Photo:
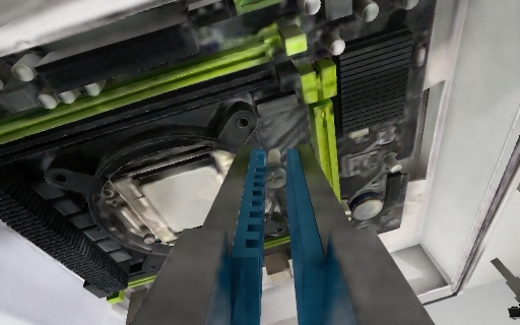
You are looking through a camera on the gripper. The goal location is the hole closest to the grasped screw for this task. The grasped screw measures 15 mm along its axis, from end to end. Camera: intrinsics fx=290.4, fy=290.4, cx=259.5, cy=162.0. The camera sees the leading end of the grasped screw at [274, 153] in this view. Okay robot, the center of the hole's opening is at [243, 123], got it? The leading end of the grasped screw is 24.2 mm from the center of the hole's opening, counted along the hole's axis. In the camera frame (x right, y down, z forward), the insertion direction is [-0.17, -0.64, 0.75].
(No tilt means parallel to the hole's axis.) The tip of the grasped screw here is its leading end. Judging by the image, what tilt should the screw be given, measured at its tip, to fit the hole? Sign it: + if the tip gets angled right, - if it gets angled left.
-9°
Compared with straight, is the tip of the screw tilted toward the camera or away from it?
The tip is tilted 12° away from the camera.
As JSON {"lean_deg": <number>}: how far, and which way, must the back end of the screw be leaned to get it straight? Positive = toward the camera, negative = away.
{"lean_deg": -12}
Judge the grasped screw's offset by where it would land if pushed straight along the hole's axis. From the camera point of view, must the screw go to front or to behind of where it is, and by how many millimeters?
To behind, 0.8 mm
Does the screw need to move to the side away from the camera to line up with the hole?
Yes
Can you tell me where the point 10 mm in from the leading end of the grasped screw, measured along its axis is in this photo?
[274, 169]
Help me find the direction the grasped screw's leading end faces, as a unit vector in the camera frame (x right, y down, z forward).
[0.04, -0.51, 0.86]
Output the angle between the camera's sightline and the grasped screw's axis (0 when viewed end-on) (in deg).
29
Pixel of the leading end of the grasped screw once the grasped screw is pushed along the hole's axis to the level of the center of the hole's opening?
[261, 116]
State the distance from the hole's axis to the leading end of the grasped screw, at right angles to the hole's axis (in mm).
8.0
